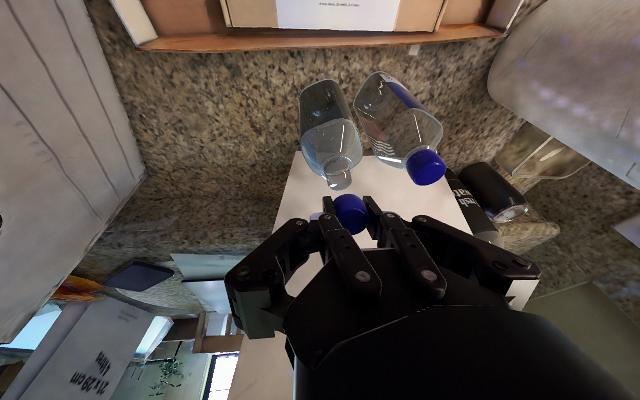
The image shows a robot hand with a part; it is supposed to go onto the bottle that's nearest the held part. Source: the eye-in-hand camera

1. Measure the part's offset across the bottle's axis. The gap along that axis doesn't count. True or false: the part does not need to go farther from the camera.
True
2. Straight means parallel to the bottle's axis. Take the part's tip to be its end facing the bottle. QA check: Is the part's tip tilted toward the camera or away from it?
The tip is tilted 15° away from the camera.
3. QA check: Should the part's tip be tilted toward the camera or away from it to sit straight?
The tip should be tilted 15° toward the camera.
